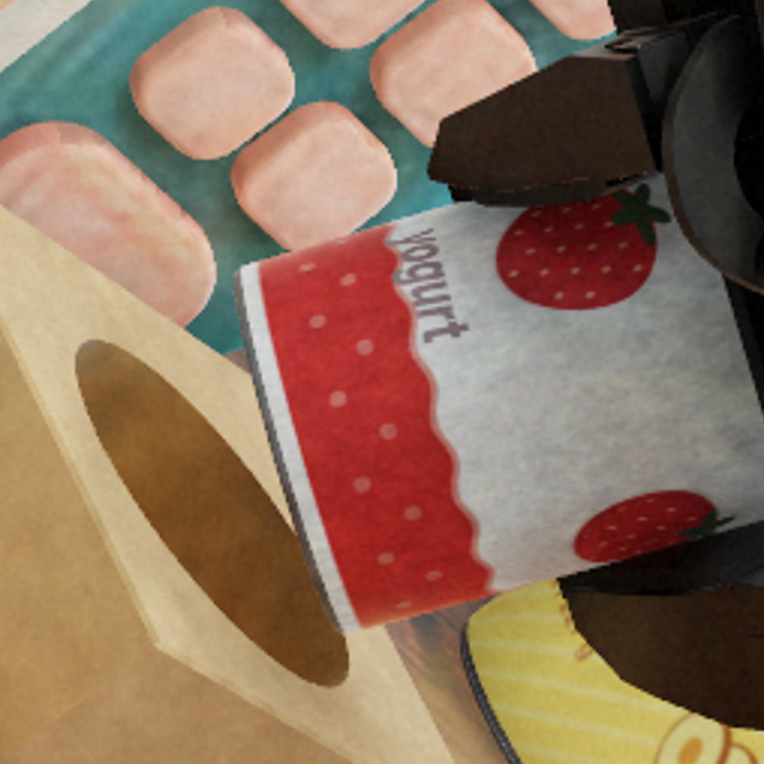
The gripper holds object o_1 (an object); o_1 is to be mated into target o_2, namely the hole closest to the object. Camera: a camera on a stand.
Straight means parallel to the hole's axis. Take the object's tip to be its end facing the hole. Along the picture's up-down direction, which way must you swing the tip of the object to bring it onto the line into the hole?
Downward
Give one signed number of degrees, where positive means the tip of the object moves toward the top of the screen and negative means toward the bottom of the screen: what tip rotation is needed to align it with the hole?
-21
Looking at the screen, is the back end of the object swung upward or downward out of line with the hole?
downward
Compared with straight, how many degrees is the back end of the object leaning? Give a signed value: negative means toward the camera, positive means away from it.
+10°
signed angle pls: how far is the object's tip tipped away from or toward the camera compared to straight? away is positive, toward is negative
-10°
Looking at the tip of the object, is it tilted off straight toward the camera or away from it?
Toward
